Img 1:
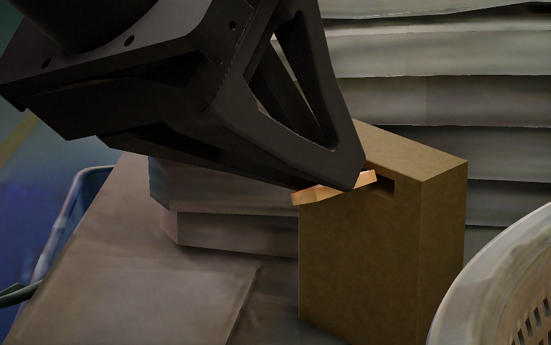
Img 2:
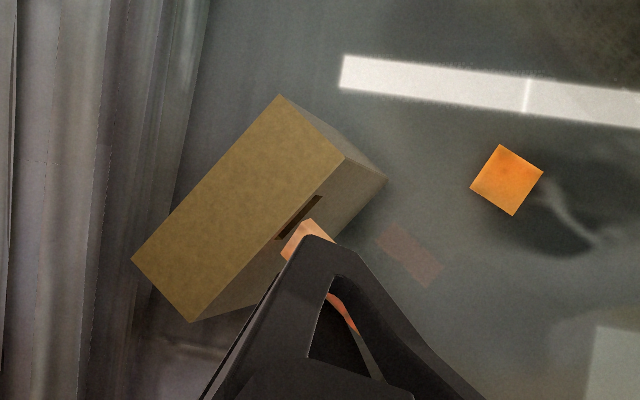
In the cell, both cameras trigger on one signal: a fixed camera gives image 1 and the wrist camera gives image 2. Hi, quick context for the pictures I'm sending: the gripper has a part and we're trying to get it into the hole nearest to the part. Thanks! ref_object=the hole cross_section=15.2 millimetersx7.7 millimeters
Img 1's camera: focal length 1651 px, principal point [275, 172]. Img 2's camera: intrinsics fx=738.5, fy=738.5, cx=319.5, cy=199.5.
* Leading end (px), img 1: [363, 177]
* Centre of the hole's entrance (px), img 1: [376, 184]
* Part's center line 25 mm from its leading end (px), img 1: [311, 195]
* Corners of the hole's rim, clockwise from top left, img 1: [359, 166], [394, 180], [393, 201], [359, 188]
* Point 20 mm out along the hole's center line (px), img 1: [334, 202]
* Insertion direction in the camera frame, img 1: [0.71, -0.29, 0.64]
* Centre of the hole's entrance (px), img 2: [298, 217]
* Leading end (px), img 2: [295, 235]
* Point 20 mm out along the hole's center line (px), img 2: [355, 275]
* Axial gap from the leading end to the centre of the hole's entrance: 3.0 mm
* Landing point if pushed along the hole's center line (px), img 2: [286, 227]
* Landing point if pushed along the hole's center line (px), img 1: [369, 174]
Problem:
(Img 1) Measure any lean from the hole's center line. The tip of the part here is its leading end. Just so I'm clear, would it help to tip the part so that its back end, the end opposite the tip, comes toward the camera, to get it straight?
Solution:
No
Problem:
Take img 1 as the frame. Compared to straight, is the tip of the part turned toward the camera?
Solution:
No
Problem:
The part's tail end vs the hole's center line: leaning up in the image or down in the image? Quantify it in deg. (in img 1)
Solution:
Up, 3 degrees
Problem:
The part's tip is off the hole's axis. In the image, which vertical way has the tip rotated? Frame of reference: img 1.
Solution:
Down
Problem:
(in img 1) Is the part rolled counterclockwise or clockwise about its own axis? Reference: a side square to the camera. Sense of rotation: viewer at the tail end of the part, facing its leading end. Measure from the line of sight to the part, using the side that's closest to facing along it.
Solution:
Clockwise
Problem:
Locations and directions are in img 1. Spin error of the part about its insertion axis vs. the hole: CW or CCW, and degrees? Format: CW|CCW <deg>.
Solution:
CCW 25
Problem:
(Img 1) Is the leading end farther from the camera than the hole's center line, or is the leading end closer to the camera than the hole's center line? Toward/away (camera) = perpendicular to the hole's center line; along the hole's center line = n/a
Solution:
Farther
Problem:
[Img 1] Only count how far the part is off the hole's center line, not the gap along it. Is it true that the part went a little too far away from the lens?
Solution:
Yes
